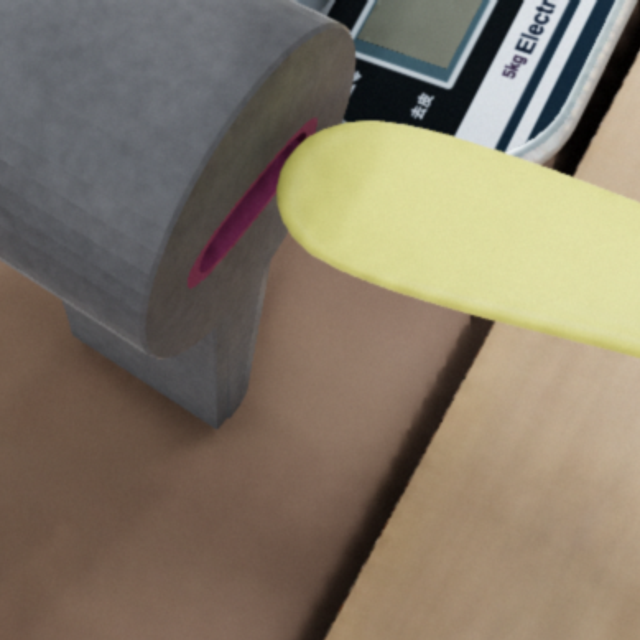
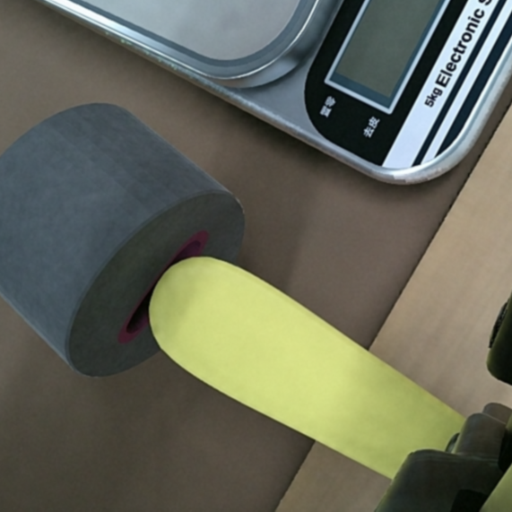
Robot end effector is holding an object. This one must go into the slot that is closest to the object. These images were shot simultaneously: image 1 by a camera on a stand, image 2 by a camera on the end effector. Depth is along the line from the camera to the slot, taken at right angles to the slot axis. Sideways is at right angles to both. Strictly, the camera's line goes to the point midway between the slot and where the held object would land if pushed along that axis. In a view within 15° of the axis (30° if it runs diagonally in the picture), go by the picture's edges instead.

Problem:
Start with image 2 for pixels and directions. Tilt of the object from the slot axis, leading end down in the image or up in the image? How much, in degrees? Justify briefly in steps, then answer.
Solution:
Leading end at (157, 285)
50 mm back along its center line: (356, 406)
If it were straight, that would be at (335, 445)
The difference has a component of 43.2 px up in the image
At about 5.44 px/mm, that's 43.2 / 5.44 = 7.9 mm
Its tail end leans asin(7.9 / 50) = 9° that way, so its leading end points down in the image
Final answer: 9 deg down

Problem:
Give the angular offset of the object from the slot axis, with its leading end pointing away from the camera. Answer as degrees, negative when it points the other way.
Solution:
5

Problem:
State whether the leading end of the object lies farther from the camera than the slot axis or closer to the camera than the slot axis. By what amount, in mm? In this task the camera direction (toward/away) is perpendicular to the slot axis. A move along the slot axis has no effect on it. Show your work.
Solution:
Image 2: leading end at (157, 285), slot at (163, 287)
Image 1: leading end at (283, 167), slot at (254, 201)
Let g be the gap along the axis, d the offset away from image 2's camera, and s the offset downward in image 2
s ≈ 0.5 mm
In image 2 it looks -1.2 mm out along the axis: 0.9 g + 0.44 d = -1.2
In image 1 it looks -5.7 mm across the axis (down is positive): 0.69 d + 0.72 s = -5.7
Solving: g = 3.0 mm, d = -8.8 mm
Final answer: 8.8 mm closer
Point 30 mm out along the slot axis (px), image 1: (450, 311)
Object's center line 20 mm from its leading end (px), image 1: (434, 216)
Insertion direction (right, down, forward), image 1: [-0.78, -0.52, 0.36]
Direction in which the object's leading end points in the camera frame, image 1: [-0.87, -0.36, 0.34]
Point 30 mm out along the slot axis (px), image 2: (259, 374)
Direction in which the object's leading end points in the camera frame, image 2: [-0.81, -0.42, 0.41]
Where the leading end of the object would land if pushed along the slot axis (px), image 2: (148, 276)
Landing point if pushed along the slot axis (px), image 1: (263, 156)

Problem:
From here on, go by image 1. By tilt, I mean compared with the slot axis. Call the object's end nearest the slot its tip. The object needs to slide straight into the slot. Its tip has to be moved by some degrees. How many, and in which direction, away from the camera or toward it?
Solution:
3 degrees, away from the camera.
